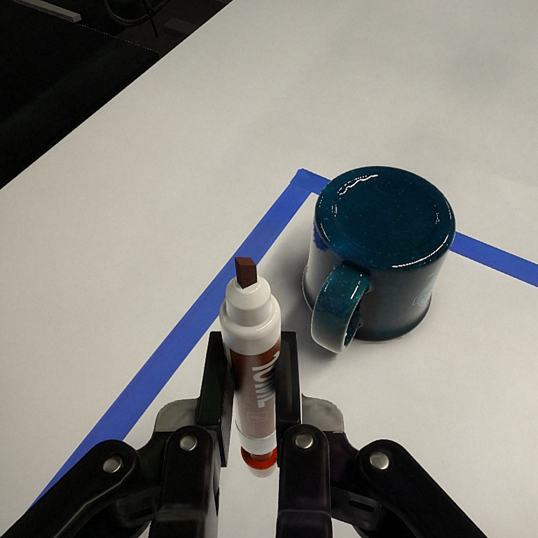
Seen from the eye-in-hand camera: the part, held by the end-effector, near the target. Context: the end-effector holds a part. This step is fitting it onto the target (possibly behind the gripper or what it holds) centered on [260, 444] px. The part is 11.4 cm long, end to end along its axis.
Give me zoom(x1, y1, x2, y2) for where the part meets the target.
zoom(200, 400, 300, 500)
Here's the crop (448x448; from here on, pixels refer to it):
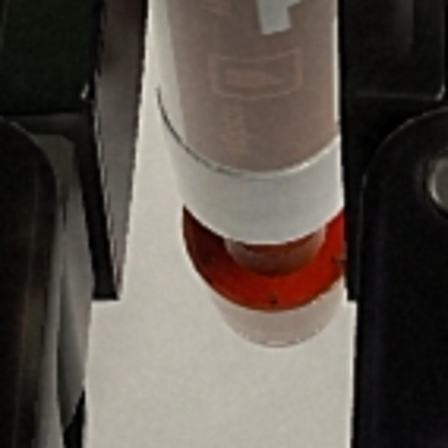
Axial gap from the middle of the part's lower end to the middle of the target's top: 24.3 mm
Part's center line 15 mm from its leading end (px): [260, 84]
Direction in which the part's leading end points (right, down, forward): [0.02, 0.62, 0.78]
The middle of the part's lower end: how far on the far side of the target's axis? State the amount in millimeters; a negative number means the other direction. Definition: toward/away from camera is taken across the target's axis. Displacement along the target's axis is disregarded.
-2.9
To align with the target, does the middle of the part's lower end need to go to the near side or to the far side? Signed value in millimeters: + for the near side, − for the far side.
-2.9
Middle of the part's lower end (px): [265, 149]
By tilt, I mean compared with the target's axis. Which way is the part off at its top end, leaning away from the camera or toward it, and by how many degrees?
Away from the camera, 3°
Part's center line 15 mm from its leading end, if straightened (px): [261, 91]
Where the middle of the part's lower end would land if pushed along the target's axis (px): [272, 229]
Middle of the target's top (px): [272, 200]
